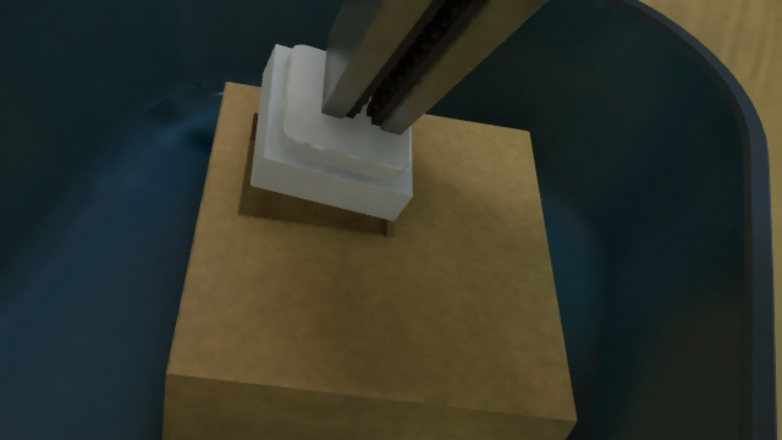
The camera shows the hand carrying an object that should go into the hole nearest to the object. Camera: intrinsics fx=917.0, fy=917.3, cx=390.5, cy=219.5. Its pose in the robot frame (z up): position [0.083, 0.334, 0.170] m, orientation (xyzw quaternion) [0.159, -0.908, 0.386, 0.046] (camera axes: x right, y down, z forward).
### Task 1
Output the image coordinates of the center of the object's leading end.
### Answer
(327,145)
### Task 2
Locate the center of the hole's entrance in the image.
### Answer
(321,172)
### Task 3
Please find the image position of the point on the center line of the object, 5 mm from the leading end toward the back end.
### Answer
(335,131)
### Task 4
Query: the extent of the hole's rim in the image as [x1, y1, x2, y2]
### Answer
[237, 112, 394, 237]
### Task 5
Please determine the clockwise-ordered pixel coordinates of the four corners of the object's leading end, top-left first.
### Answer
(262,72), (394,110), (394,222), (249,186)
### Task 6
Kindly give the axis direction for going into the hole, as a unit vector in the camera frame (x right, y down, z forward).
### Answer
[-0.21, 0.69, 0.70]
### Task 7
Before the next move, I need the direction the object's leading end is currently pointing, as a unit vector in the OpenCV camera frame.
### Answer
[-0.39, 0.53, 0.75]
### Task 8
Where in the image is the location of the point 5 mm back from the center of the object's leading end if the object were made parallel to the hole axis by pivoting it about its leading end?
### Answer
(330,128)
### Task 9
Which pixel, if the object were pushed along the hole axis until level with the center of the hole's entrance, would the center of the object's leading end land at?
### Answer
(321,172)
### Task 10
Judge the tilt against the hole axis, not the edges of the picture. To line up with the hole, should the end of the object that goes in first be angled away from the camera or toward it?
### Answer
toward
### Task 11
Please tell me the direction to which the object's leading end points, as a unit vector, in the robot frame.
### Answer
[0.23, -0.09, -0.97]
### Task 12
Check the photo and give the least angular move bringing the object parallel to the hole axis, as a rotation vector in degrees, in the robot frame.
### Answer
[5, 13, 0]
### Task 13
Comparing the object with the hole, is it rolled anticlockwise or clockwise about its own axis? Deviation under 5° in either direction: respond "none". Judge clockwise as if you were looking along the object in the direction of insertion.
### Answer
none
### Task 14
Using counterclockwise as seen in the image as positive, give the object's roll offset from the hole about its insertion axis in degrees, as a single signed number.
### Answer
2
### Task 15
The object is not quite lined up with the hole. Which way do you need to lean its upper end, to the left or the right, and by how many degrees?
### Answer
To the left, 12°
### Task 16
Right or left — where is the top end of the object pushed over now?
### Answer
It is pushed over to the right.
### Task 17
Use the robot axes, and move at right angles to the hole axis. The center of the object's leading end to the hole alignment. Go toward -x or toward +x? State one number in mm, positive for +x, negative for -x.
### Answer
+0.1
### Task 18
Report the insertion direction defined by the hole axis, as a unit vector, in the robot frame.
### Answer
[0.00, 0.00, -1.00]
